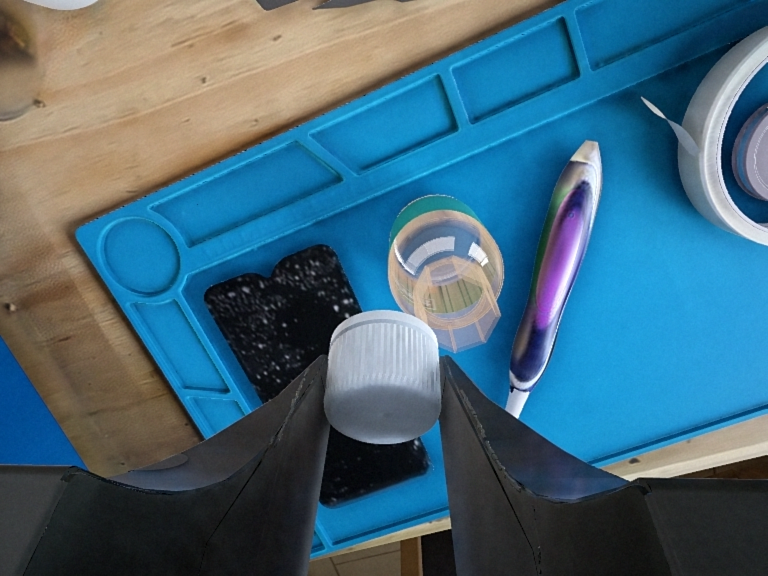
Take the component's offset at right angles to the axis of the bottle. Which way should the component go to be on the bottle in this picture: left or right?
right
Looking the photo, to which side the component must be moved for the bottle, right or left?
Right
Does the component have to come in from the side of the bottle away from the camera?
Yes
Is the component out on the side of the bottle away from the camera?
Yes
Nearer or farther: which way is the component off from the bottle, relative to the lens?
Farther
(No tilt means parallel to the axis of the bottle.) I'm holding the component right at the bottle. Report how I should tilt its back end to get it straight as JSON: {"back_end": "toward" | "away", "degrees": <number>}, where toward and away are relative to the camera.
{"back_end": "toward", "degrees": 24}
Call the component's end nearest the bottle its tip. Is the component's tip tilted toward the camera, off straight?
Yes.
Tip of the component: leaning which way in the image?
Right
